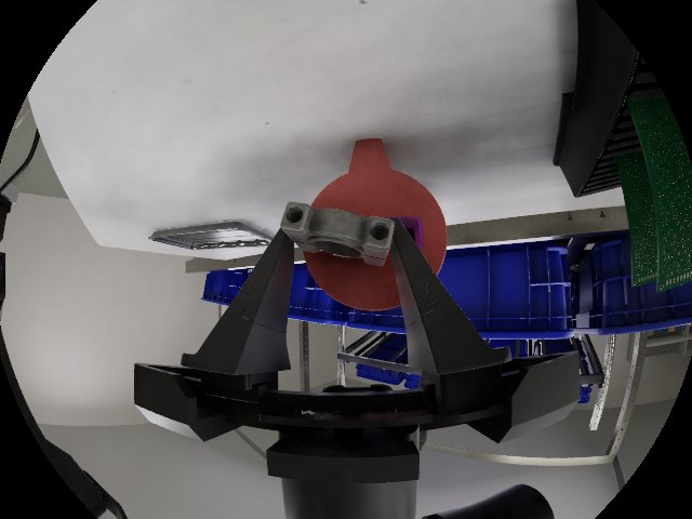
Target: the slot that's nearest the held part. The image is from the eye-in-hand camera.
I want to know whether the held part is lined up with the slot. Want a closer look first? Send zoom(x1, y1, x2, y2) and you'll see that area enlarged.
zoom(230, 110, 490, 370)
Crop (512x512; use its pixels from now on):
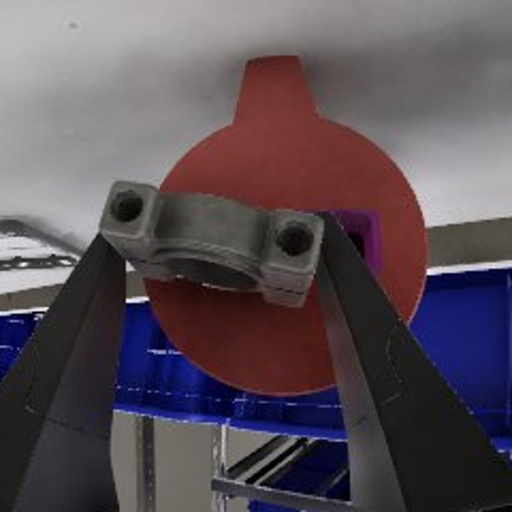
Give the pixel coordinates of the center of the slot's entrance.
[281, 245]
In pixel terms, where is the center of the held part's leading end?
[222, 270]
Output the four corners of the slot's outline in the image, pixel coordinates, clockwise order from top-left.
[193, 220], [370, 210], [374, 274], [193, 281]
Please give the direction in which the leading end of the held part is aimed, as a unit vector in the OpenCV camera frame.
[0.08, 0.22, 0.97]
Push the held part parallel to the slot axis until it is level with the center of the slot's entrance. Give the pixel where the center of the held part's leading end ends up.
[224, 272]
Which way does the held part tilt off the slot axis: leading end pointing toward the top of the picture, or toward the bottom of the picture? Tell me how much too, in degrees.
Down, 6°
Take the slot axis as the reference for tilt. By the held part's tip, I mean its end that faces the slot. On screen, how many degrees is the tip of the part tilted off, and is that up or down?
6°, down
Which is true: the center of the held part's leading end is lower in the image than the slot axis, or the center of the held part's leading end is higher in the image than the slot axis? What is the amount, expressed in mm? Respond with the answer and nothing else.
Lower, 7.3 mm
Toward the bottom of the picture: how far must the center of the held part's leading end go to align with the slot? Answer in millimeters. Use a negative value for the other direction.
-7.3
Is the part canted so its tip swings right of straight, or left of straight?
Left
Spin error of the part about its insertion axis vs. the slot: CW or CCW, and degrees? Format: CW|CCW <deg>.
CW 13
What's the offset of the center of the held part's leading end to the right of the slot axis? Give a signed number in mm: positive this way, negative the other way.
-16.8
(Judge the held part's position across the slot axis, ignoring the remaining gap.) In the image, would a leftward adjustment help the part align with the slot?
No
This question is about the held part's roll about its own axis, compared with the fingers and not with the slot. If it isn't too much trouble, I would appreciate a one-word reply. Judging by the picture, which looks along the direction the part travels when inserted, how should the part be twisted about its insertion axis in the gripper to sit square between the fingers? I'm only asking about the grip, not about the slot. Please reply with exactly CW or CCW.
CCW
